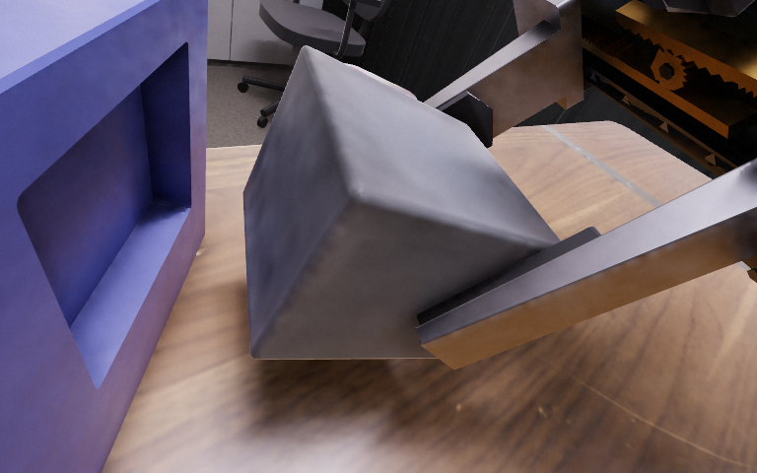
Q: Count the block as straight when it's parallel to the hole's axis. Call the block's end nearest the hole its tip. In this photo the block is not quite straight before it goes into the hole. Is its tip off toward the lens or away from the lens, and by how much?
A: Toward the lens, 18°
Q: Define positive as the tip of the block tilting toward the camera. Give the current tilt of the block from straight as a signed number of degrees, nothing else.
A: 18
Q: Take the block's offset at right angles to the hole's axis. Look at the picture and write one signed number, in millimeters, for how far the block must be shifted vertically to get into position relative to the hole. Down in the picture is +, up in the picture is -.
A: +8.5 mm
